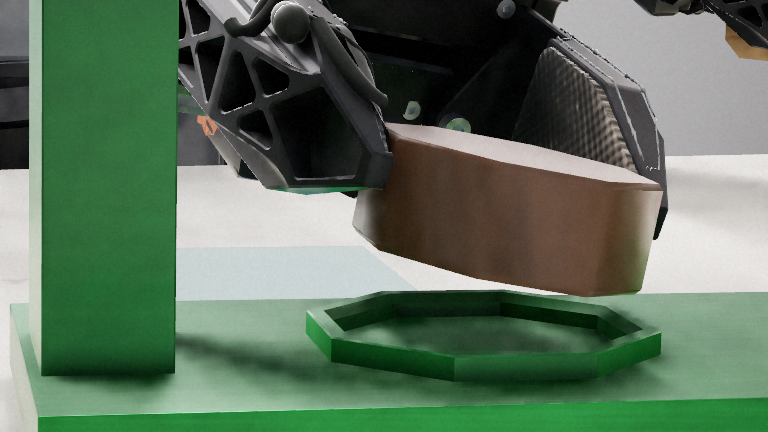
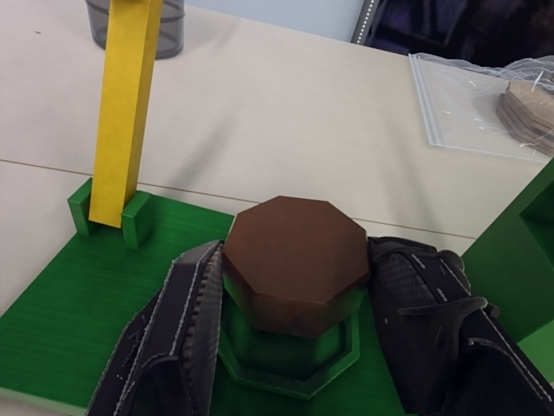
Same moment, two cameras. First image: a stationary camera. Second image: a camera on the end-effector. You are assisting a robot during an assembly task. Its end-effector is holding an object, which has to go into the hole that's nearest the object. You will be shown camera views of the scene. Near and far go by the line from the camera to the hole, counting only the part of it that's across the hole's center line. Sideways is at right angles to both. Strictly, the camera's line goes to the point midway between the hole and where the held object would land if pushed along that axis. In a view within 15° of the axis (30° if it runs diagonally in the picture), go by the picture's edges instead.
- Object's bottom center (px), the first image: (493, 262)
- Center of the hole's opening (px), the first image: (481, 319)
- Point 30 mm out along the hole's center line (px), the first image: (487, 136)
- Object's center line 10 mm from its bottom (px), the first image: (506, 201)
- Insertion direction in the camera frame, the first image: [-0.02, 0.99, 0.15]
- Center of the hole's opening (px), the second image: (285, 306)
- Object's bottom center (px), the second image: (293, 276)
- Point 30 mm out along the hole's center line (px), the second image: (308, 252)
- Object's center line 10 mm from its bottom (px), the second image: (295, 257)
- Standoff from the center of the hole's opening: 1.04 cm
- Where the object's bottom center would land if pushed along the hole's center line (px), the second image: (286, 292)
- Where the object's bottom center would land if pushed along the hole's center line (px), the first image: (491, 326)
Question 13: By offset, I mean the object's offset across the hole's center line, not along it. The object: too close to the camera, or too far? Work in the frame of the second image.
Too far
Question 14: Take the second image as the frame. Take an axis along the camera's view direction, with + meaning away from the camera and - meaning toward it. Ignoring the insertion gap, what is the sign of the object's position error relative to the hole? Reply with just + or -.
+
